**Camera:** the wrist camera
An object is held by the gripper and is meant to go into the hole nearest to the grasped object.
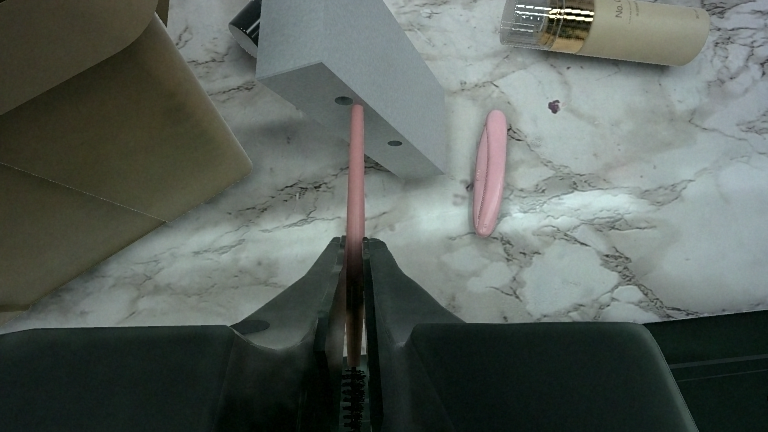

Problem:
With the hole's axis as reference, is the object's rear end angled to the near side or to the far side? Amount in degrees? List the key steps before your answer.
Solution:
If it were straight, the object would be seen about 63° from end-on
It's seen about 63° from end-on
Its rear end leans 63 - 63 = 0°
=> 0°

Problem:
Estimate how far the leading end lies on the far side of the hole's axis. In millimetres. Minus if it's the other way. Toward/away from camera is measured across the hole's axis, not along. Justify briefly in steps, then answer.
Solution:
Leading end at (357,106), hole at (344,101)
Gap along the axis ≈ 1.1 mm
Pushed straight in, it lands at (357,103)
Its miss has a component of 2.2 px to the far side
Scale that way ≈ 1.22 px/mm
Offset = 2.2 / 1.22 = 1.8 mm
=> 1.8

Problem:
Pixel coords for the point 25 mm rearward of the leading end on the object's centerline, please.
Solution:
(356,167)

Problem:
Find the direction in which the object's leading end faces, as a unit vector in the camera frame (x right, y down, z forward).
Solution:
[0.00, -0.97, 0.22]

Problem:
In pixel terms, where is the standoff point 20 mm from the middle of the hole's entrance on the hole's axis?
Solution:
(342,150)
